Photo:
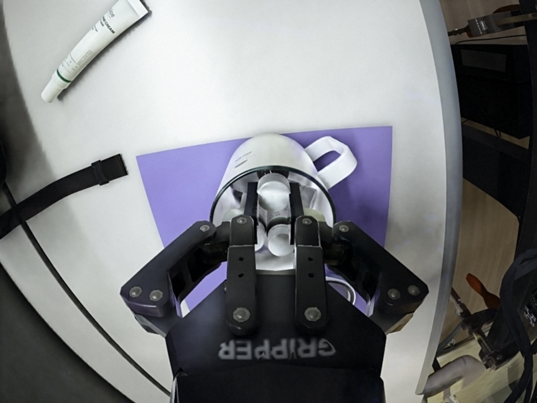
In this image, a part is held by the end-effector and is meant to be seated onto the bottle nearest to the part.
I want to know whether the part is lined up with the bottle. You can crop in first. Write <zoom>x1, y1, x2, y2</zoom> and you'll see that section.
<zoom>230, 130, 330, 230</zoom>
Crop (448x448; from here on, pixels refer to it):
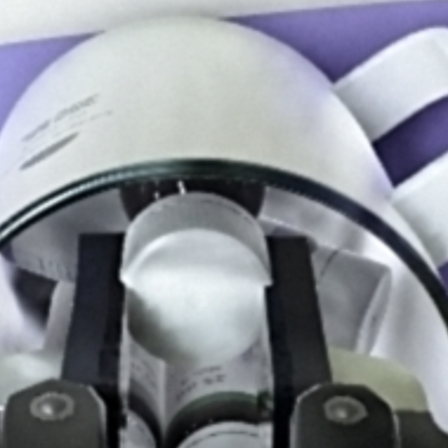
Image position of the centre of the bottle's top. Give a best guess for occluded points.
(194, 205)
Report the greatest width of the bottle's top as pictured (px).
107 px
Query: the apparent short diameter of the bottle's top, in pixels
99 px
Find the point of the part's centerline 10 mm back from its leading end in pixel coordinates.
(195, 290)
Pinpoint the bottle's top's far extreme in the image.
(198, 255)
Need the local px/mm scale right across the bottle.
6.6
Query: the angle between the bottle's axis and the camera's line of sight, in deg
20°
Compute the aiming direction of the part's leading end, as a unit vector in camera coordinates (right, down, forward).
[0.00, -0.44, 0.90]
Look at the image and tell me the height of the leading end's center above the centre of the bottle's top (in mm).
10.8 mm
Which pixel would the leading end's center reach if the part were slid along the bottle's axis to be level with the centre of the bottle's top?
(192, 234)
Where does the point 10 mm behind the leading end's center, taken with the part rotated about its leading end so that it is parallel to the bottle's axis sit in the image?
(196, 289)
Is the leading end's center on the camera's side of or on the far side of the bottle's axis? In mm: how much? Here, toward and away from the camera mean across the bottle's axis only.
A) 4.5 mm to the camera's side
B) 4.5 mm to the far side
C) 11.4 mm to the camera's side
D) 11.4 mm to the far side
B
